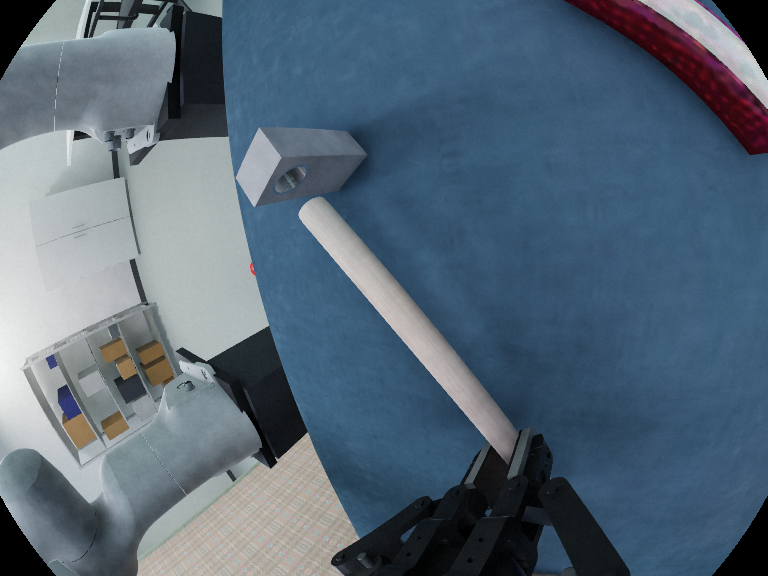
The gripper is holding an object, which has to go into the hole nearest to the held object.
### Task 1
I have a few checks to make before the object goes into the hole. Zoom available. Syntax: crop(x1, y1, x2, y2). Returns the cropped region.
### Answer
crop(240, 150, 420, 330)
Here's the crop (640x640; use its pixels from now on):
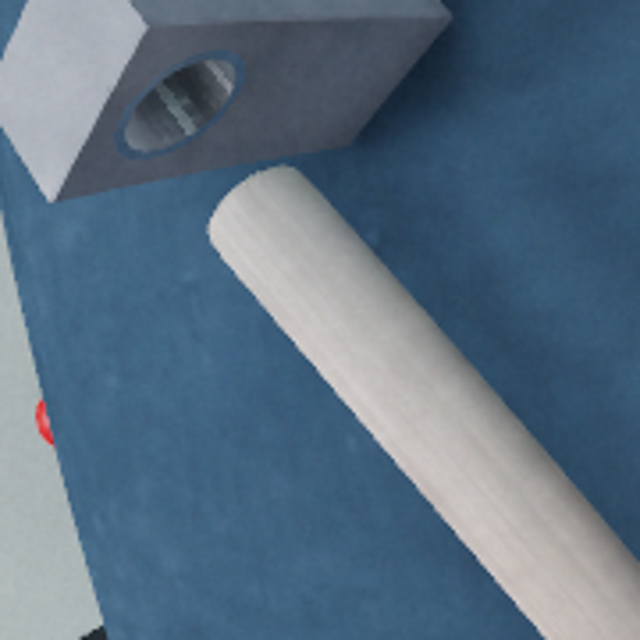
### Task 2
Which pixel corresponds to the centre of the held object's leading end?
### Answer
(246, 196)
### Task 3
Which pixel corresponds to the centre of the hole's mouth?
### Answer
(181, 106)
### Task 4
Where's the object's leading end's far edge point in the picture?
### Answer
(256, 211)
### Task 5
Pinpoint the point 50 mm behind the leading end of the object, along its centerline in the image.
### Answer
(494, 498)
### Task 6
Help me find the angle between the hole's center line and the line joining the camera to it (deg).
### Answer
61°
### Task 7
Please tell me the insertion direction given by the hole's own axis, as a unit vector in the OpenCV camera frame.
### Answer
[-0.60, -0.80, 0.04]
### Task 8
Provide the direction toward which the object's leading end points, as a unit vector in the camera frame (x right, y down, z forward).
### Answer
[-0.64, -0.77, -0.02]
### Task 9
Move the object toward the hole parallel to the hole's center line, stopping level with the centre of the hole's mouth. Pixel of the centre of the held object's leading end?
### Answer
(185, 112)
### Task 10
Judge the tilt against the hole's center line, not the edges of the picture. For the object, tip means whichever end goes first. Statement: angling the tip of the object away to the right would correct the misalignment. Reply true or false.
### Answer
true
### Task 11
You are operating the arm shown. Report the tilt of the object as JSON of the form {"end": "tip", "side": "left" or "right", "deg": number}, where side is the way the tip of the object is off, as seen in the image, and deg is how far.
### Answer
{"end": "tip", "side": "left", "deg": 3}
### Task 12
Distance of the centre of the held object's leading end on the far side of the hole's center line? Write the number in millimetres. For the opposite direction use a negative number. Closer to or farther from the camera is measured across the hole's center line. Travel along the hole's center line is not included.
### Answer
2.1
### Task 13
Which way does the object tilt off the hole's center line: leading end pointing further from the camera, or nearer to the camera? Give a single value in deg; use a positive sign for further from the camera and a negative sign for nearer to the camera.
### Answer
-3
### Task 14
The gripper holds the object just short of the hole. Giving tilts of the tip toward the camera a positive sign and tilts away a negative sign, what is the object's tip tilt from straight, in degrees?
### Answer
+3°
